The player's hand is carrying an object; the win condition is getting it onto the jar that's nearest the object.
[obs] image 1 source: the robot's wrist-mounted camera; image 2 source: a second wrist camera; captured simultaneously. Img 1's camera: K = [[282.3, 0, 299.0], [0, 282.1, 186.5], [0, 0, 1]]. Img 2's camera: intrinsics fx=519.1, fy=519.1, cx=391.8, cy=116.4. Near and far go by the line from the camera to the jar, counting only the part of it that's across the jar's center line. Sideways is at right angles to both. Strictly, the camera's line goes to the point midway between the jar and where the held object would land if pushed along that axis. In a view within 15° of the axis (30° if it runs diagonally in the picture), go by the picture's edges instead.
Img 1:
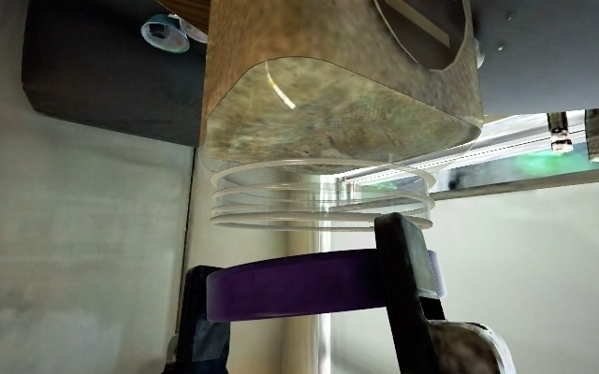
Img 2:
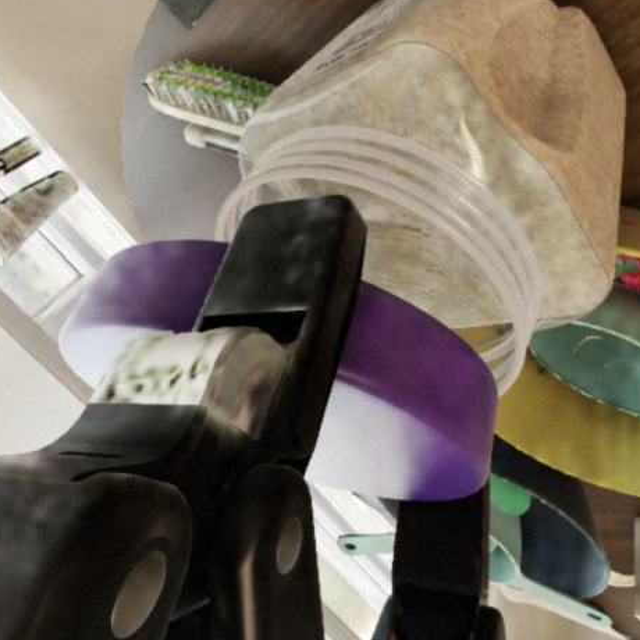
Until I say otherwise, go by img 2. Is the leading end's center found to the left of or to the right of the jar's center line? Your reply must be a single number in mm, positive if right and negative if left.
-7.4
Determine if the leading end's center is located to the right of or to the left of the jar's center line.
left
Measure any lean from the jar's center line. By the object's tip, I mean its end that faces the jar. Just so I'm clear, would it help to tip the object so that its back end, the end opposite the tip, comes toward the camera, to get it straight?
Yes
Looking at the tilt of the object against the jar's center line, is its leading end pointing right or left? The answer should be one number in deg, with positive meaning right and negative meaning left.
-12
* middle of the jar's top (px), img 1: [318, 227]
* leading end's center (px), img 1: [321, 269]
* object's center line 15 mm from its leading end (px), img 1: [326, 306]
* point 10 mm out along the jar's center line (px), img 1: [318, 252]
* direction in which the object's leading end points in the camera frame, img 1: [-0.09, -0.92, 0.38]
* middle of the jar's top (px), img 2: [354, 308]
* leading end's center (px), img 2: [293, 354]
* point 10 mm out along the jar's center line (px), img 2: [336, 340]
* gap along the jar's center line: 17.6 mm
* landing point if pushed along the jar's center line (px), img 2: [328, 296]
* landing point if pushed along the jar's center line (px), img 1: [321, 228]
